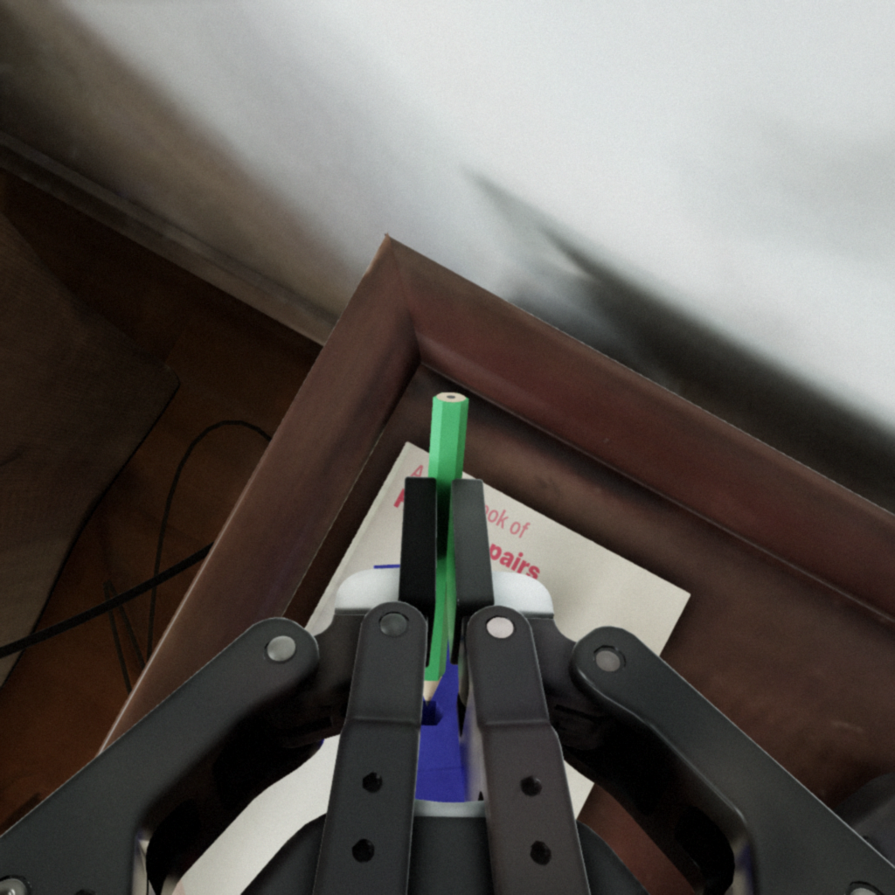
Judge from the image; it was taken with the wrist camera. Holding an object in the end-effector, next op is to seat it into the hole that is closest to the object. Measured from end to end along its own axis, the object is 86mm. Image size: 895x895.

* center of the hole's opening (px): x=428, y=712
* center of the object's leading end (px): x=427, y=706
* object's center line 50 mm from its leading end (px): x=439, y=541
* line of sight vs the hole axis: 38.7°
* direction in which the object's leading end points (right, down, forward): [-0.07, 0.92, 0.38]
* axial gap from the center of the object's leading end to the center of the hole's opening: 2.5 mm
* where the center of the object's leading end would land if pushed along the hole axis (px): x=426, y=712
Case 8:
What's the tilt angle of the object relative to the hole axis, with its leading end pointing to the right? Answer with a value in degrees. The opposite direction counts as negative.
-0.3
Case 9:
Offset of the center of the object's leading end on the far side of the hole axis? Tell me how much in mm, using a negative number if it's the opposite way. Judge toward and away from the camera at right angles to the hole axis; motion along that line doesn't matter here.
0.2
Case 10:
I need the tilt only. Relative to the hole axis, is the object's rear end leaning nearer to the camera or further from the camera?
further
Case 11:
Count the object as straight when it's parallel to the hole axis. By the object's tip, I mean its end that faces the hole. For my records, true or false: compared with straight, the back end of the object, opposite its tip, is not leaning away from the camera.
False
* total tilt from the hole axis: 8.7°
